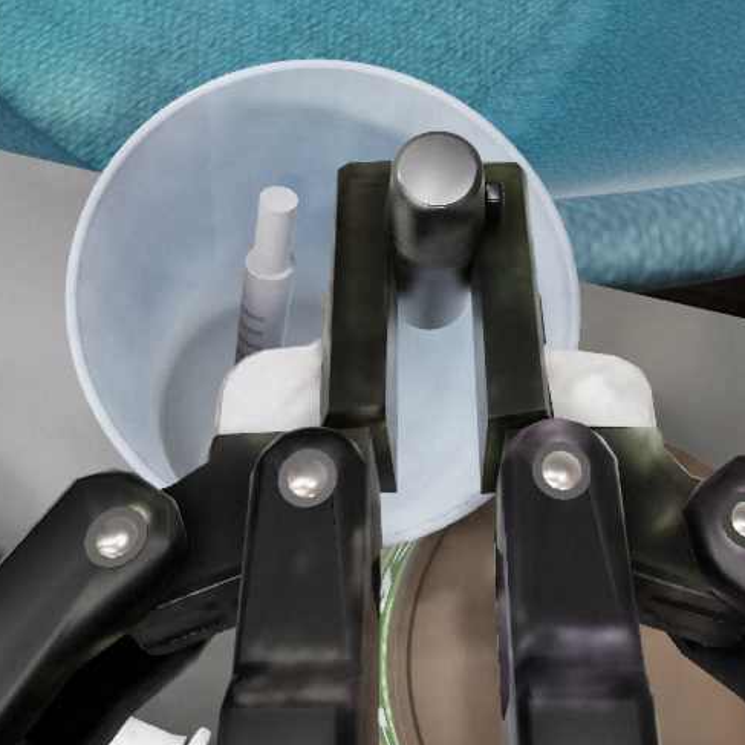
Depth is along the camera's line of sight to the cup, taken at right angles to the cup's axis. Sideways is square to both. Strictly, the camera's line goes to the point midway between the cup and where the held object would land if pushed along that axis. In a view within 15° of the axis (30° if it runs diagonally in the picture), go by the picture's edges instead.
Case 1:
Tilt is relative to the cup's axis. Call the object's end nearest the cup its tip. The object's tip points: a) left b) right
b
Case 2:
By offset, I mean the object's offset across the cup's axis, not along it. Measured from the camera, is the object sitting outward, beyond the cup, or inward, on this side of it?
Inward
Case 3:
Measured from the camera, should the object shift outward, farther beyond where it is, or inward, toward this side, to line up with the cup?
Outward
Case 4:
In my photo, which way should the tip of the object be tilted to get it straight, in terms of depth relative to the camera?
Toward the camera
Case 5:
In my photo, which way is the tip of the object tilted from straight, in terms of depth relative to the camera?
Away from the camera
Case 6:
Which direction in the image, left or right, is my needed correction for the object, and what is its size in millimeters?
Left, 13.3 mm
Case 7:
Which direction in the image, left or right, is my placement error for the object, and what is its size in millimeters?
Right, 13.3 mm
